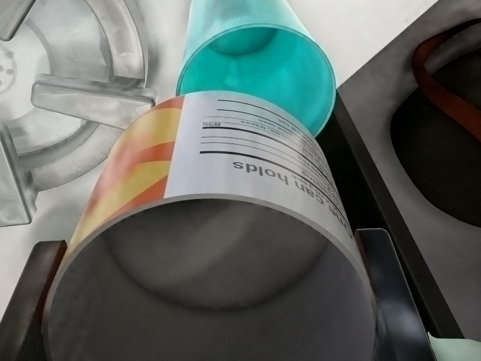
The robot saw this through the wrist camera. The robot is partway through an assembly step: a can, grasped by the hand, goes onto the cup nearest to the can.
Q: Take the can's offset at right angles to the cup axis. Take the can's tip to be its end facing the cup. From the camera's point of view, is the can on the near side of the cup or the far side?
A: The far side.

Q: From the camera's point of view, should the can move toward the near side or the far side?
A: Toward the near side.

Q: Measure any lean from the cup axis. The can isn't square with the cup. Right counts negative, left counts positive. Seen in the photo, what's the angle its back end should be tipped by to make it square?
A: -3°

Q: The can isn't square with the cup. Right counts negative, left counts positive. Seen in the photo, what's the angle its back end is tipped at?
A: 3°

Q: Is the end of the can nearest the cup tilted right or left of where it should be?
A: right

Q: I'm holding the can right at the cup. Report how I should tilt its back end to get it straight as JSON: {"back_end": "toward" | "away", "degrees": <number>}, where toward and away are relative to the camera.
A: {"back_end": "away", "degrees": 11}

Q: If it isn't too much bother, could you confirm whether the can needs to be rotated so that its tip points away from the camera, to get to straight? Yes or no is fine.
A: No

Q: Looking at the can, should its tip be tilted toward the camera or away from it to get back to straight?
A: toward

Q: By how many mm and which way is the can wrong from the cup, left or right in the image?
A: 15.7 mm left

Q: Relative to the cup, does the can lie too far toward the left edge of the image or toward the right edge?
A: It lies too far toward the left edge.
